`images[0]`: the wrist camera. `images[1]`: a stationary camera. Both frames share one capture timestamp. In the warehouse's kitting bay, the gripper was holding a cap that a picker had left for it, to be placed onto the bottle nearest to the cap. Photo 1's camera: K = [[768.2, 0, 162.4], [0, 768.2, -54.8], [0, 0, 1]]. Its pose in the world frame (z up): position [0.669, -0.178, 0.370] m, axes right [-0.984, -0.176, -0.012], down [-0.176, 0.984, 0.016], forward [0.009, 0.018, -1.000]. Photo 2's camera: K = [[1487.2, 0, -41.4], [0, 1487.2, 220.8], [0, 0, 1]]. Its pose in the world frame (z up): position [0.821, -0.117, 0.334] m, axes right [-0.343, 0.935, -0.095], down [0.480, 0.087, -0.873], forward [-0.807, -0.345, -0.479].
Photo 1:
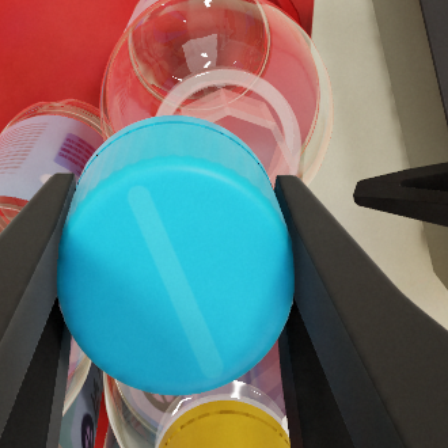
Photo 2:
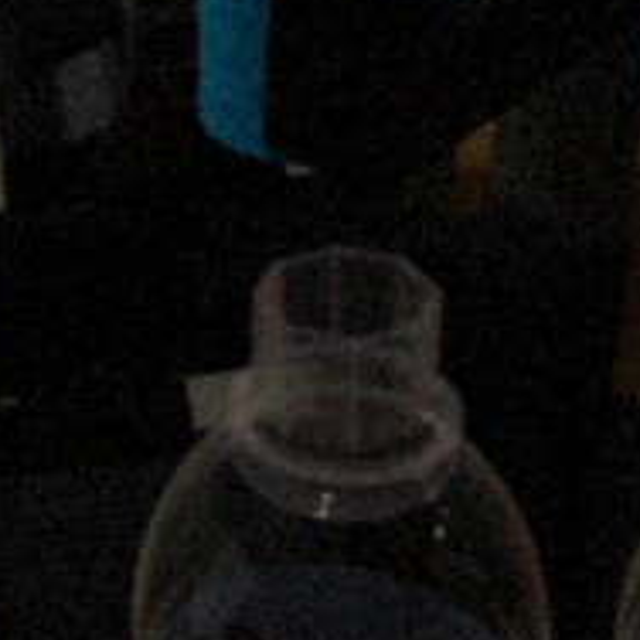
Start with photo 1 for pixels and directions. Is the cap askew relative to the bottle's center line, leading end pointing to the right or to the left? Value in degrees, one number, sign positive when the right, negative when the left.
0

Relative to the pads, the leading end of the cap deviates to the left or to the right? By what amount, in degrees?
0°

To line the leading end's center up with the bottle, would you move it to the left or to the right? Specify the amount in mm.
right, 10.3 mm

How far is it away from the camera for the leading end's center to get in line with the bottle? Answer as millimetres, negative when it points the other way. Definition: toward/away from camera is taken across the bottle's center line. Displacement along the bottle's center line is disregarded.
+4.7
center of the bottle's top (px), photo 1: (232, 172)
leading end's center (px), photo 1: (174, 217)
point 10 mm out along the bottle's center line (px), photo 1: (236, 190)
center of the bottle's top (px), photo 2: (346, 293)
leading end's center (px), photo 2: (329, 109)
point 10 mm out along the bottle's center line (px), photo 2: (348, 226)
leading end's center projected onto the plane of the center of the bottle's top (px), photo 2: (323, 338)
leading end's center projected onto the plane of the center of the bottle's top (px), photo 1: (173, 154)
